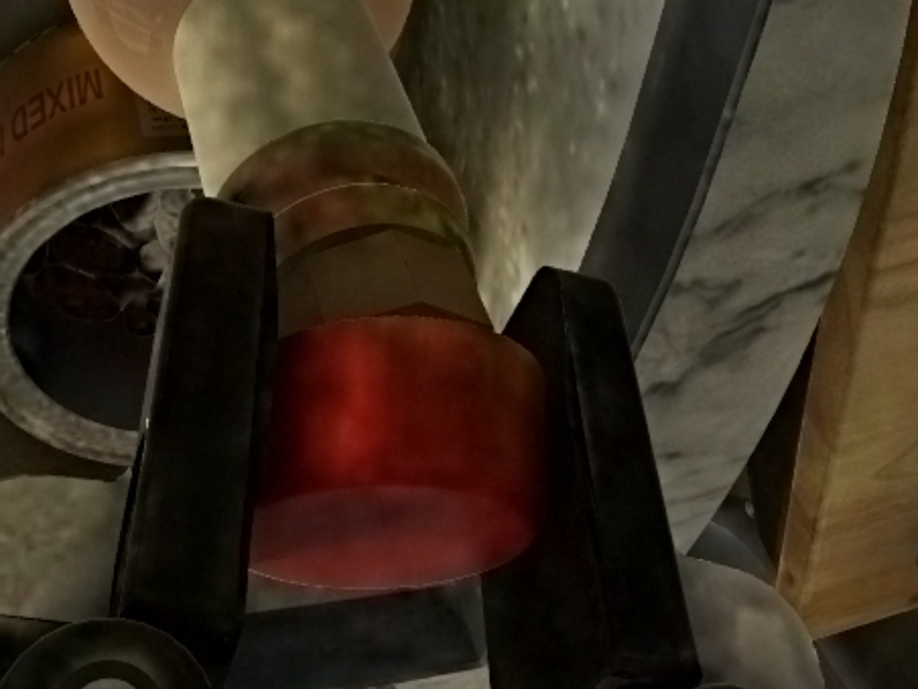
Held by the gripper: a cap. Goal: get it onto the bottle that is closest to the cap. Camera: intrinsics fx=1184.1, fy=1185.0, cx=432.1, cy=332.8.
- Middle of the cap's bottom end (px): (387, 391)
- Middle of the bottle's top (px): (395, 389)
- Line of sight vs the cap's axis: 61°
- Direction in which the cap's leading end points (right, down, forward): [-0.03, -0.85, 0.52]
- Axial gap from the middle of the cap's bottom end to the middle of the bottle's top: 5.1 mm
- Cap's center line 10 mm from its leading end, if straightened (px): (418, 484)
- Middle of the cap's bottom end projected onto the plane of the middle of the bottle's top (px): (372, 348)
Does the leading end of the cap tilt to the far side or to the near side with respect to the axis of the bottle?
Near side
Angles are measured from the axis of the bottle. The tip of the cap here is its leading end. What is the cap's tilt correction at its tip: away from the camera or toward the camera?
The tip needs 11° away from the camera.
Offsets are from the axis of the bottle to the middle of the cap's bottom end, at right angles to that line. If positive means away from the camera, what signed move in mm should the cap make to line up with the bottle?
+6.1 mm
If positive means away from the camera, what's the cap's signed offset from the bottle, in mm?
-6.1 mm
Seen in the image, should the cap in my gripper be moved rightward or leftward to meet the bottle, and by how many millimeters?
Rightward, 0.8 mm
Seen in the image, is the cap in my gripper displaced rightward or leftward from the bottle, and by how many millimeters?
Leftward, 0.8 mm
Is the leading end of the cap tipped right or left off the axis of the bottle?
Right
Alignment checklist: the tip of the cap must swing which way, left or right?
left
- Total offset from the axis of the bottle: 6.1 mm
